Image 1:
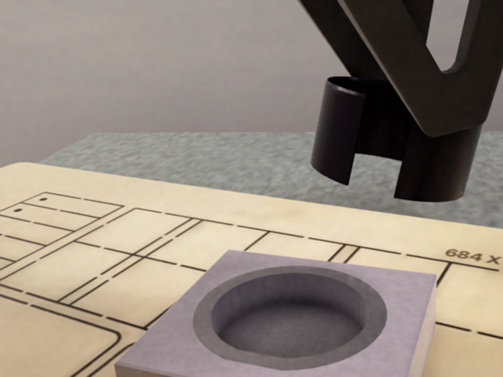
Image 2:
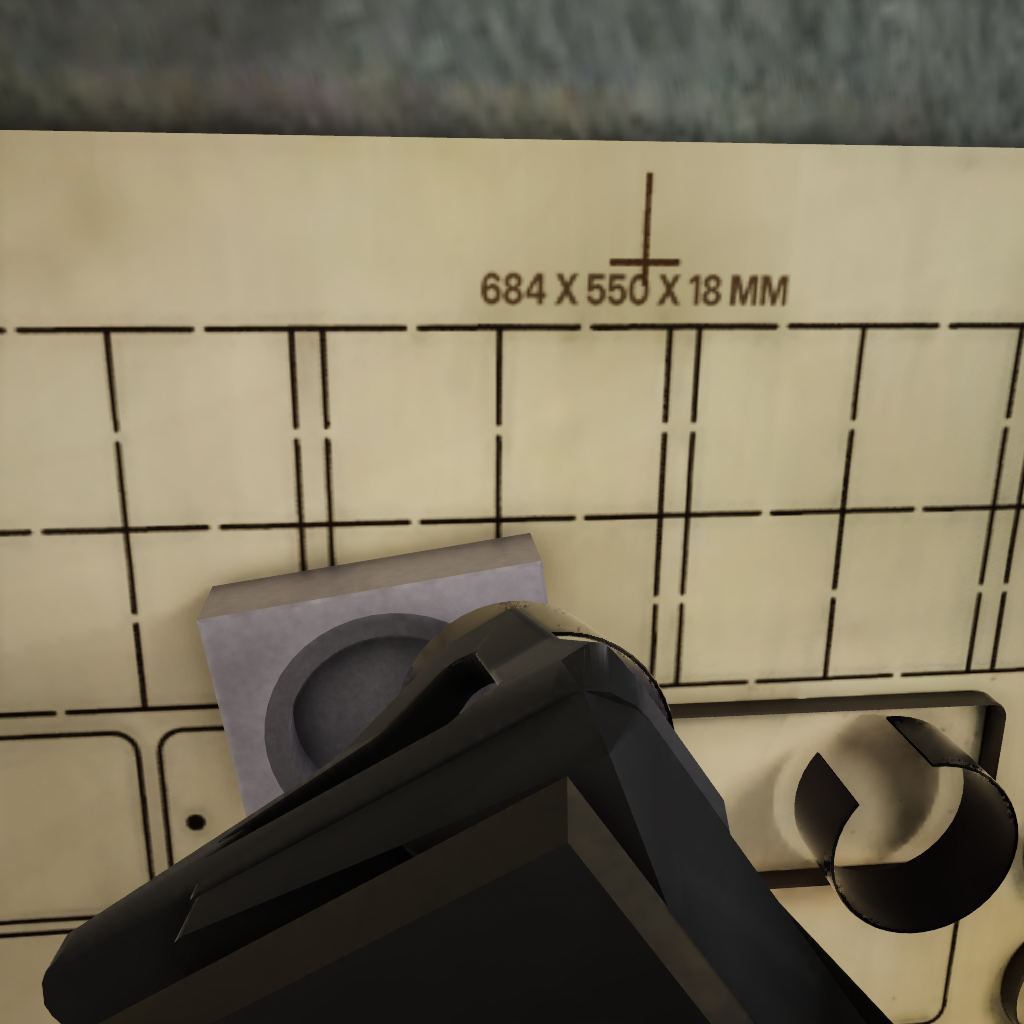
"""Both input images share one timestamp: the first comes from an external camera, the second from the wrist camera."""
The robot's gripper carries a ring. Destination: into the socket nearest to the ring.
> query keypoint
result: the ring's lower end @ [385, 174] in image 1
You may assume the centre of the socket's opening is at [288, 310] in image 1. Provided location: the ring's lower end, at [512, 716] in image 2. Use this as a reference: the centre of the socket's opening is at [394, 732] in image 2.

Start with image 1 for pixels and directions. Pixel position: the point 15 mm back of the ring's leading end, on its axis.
[397, 123]
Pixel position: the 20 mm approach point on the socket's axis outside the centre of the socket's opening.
[284, 249]
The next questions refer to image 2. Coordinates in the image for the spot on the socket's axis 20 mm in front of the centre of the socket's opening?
[395, 780]
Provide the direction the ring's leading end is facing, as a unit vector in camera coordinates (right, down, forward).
[-0.29, -0.13, 0.95]
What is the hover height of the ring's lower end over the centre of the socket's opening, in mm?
37.6
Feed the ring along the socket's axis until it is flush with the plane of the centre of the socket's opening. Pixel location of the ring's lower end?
[492, 635]
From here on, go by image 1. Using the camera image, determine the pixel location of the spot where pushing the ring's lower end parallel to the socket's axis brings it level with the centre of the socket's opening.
[386, 290]
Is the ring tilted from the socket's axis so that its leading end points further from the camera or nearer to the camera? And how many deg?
3.3 degrees nearer
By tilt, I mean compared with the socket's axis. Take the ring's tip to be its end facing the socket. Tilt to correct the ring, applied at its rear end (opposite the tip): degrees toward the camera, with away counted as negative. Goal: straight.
3.3°
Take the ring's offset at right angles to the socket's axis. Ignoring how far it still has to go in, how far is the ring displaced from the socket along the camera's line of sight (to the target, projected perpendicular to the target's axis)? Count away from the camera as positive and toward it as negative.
+11.1 mm
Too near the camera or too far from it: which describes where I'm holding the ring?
Too far from it.
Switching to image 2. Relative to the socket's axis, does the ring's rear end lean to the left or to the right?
Right
